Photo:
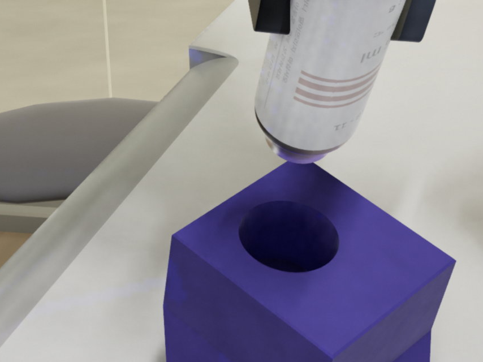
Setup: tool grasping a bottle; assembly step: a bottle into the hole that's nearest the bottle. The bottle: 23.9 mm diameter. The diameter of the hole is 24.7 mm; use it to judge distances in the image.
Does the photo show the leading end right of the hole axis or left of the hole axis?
Left
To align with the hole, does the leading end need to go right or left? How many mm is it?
Right, 2.7 mm
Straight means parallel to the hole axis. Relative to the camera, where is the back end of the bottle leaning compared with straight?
Toward the camera
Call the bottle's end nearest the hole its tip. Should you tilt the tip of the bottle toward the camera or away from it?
toward
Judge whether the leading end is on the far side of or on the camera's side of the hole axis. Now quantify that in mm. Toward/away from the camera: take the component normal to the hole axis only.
Far side, 3.6 mm
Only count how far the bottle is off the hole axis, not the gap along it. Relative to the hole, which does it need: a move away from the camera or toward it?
toward
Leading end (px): (299, 134)
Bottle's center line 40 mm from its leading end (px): (334, 18)
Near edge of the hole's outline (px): (281, 270)
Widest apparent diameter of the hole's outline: 102 px
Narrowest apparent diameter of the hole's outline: 70 px
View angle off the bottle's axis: 37°
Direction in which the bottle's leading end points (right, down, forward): [-0.10, 0.49, 0.87]
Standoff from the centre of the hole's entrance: 28.3 mm
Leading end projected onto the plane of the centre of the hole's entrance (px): (280, 223)
